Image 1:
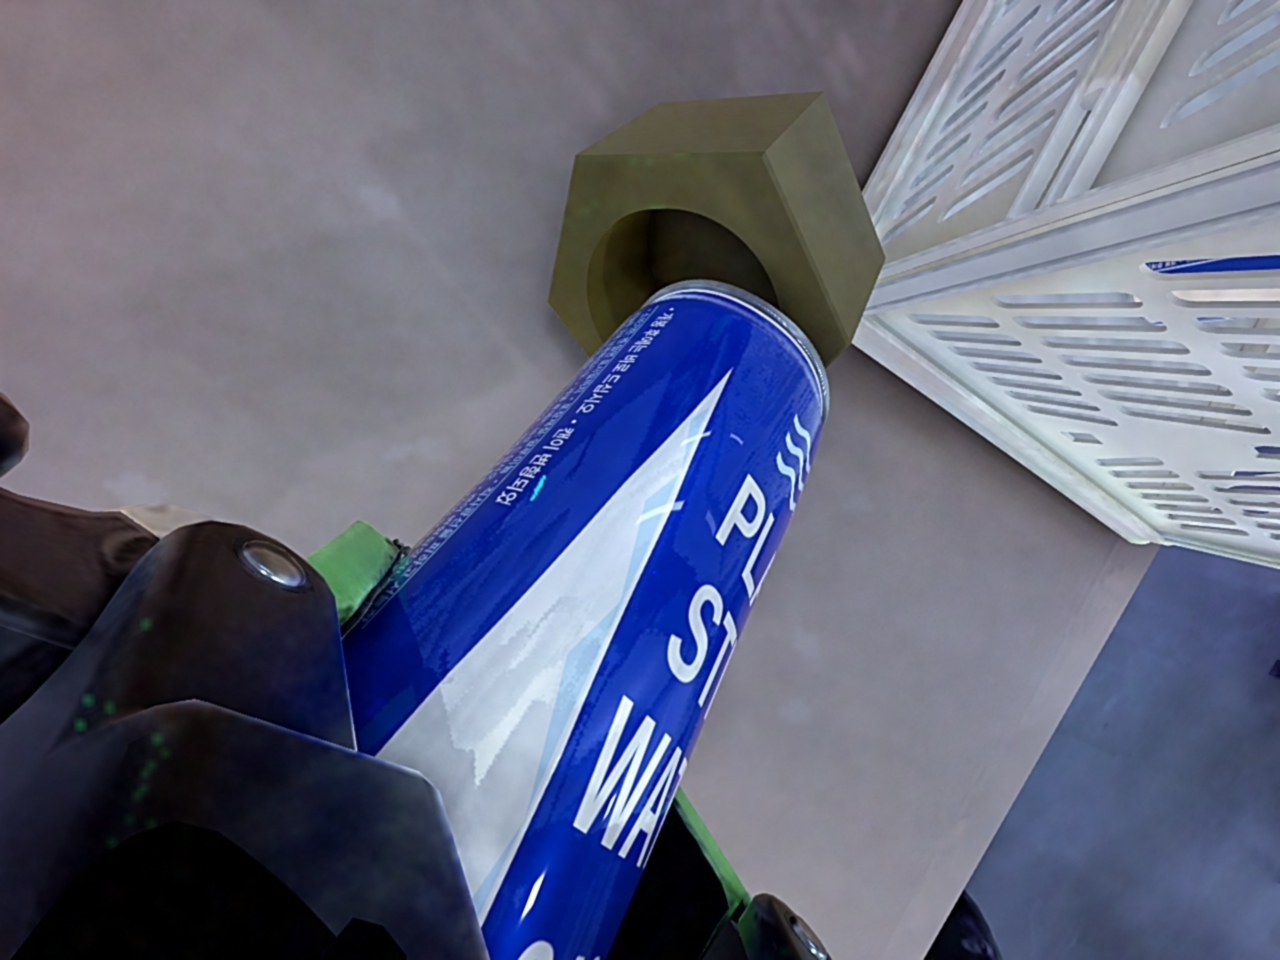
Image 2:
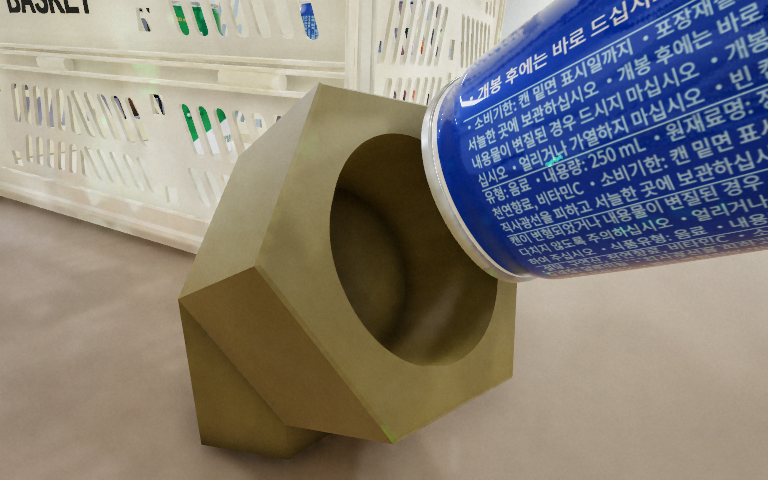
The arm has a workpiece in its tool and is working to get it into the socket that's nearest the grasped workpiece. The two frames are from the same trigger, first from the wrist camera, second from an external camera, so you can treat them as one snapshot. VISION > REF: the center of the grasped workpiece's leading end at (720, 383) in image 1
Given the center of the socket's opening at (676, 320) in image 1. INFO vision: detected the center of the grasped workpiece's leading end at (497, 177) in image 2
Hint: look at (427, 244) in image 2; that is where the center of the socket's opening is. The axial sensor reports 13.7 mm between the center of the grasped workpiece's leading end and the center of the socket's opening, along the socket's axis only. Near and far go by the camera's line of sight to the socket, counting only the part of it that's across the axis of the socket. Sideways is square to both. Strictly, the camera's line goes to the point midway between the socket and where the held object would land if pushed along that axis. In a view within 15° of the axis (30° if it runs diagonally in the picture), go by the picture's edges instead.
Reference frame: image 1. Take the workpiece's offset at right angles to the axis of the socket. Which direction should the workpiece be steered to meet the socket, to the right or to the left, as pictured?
It should be steered to the left.
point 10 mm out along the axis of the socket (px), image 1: (659, 341)
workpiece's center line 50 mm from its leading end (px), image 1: (614, 543)
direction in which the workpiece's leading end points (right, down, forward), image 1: [0.48, -0.70, 0.54]
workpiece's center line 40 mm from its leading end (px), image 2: (699, 99)
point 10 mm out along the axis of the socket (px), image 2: (460, 234)
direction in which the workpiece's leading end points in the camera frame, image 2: [-0.64, 0.22, 0.73]
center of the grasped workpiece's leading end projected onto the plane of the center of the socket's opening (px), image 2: (452, 195)
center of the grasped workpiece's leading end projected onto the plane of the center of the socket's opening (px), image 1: (740, 351)
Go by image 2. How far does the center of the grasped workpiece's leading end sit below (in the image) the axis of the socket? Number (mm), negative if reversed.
-9.3
